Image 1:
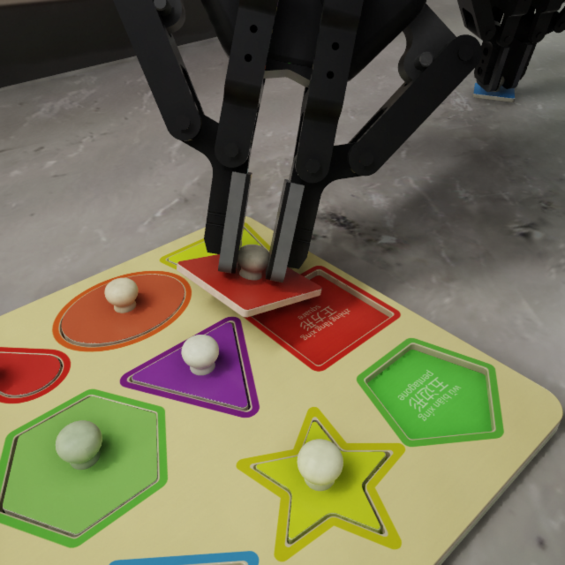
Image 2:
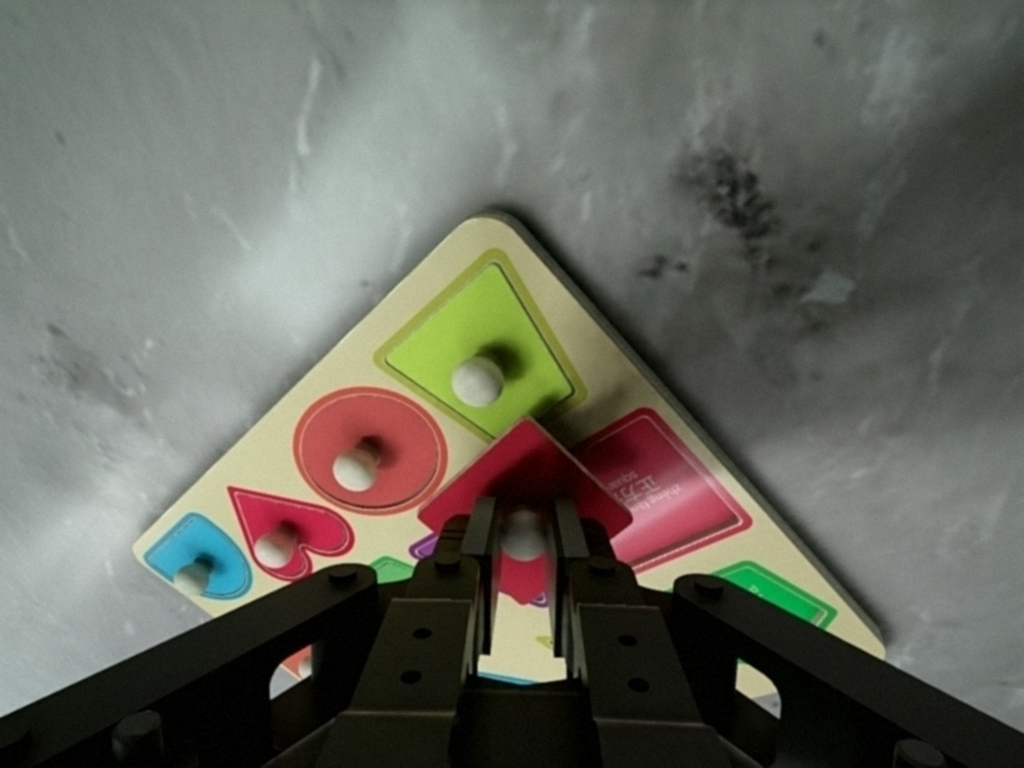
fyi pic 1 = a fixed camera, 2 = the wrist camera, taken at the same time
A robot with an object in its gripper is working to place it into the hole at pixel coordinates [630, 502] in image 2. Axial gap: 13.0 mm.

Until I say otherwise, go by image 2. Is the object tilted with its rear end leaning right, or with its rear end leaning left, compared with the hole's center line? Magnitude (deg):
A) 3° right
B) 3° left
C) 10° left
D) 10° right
D
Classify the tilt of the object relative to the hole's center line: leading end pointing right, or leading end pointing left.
left
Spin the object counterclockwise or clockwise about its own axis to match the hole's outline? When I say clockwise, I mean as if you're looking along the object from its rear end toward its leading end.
clockwise
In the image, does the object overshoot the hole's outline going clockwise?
No.
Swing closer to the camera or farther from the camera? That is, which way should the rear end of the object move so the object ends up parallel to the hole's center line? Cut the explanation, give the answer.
farther
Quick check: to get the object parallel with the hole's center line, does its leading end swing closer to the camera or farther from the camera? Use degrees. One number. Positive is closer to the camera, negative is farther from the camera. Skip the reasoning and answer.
13
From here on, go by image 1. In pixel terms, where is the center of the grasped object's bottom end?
(249, 282)
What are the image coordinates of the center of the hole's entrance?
(318, 312)
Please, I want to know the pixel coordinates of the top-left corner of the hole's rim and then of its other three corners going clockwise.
(243, 310), (318, 268), (394, 313), (318, 366)
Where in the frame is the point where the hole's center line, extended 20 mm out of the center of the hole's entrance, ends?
(319, 272)
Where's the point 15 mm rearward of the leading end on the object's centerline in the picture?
(255, 248)
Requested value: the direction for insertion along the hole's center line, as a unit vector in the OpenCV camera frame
[0.02, 0.80, 0.60]
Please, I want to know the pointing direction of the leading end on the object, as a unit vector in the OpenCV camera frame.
[-0.19, 0.89, 0.42]
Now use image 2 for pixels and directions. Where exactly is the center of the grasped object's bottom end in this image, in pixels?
(524, 511)
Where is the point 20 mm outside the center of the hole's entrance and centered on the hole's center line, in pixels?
(625, 556)
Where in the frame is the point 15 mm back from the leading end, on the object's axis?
(524, 545)
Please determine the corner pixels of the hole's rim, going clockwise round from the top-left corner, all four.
(524, 484), (645, 414), (743, 522), (618, 574)
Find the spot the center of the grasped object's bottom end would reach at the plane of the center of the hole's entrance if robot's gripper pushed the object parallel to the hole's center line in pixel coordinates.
(534, 480)
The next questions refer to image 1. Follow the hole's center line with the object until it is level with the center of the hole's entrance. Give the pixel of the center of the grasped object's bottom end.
(250, 307)
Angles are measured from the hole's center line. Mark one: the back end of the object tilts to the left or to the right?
right
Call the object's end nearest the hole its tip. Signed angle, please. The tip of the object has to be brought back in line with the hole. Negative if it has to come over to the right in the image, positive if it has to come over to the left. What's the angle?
-12°
